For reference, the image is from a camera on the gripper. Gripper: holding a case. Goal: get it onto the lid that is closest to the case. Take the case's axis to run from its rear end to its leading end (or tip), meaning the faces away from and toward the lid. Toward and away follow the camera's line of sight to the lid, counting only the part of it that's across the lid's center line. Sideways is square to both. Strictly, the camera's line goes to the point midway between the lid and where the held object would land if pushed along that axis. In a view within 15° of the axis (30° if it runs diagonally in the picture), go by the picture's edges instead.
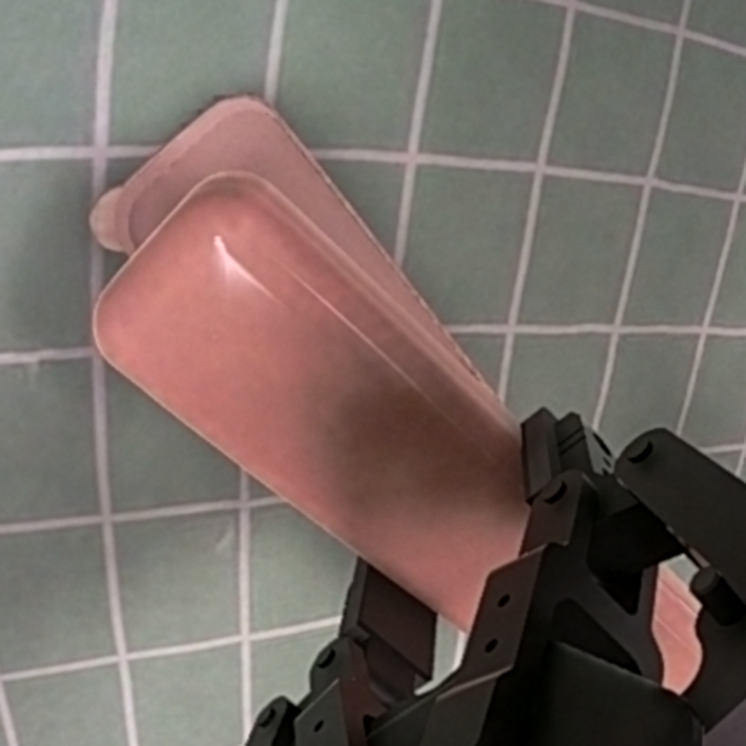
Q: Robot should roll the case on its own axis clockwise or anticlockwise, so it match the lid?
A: clockwise

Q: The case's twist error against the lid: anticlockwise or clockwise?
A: The twist error is anticlockwise.

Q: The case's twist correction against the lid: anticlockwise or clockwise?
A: The twist correction is clockwise.

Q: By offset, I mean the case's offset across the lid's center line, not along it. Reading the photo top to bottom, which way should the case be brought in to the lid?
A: Toward the top

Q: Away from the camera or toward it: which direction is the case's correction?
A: Toward the camera.

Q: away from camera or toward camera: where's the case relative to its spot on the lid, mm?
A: away from camera, 2.6 mm

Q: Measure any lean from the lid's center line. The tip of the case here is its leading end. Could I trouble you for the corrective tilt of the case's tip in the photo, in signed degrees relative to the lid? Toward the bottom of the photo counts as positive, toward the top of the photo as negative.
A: +21°

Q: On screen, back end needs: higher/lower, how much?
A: Higher, 21°

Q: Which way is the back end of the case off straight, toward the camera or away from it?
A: Toward the camera, by 11°.

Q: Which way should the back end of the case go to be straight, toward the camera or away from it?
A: Away from the camera, by 11°.

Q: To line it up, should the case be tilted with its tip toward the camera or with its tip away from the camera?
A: Tilt it 11° with its tip toward the camera.
